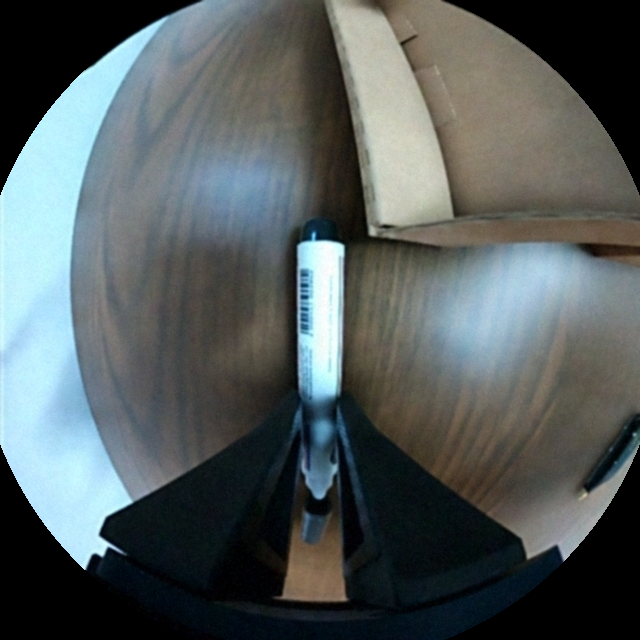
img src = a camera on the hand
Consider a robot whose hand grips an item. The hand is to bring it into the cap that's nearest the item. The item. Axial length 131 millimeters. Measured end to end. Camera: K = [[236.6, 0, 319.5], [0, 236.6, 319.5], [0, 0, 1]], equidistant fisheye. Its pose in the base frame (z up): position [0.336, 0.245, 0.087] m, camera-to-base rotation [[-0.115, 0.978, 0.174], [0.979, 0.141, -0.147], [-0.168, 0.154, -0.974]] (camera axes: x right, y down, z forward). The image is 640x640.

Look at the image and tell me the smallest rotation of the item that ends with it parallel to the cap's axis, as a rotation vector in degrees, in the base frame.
[0, 0, -6]
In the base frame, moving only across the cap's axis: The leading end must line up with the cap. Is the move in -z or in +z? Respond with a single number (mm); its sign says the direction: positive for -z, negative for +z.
-1.6
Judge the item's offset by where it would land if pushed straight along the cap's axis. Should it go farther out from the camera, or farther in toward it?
Farther in toward the camera, 1.6 mm.
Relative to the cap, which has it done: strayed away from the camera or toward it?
away
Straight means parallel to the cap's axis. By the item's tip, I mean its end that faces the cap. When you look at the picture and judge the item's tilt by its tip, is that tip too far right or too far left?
The tip is too far right.
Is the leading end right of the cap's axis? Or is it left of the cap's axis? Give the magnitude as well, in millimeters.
0.0 mm
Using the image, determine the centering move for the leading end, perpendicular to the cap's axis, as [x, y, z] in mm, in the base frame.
[0.0, 0.0, 1.6]
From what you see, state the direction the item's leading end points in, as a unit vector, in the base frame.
[0.99, 0.11, 0.00]
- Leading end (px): (319, 501)
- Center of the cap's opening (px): (318, 505)
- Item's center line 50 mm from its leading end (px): (319, 430)
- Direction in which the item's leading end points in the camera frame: [-0.01, 0.99, 0.16]
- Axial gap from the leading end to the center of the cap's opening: 1.5 mm
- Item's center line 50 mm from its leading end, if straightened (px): (332, 432)
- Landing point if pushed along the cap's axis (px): (318, 503)
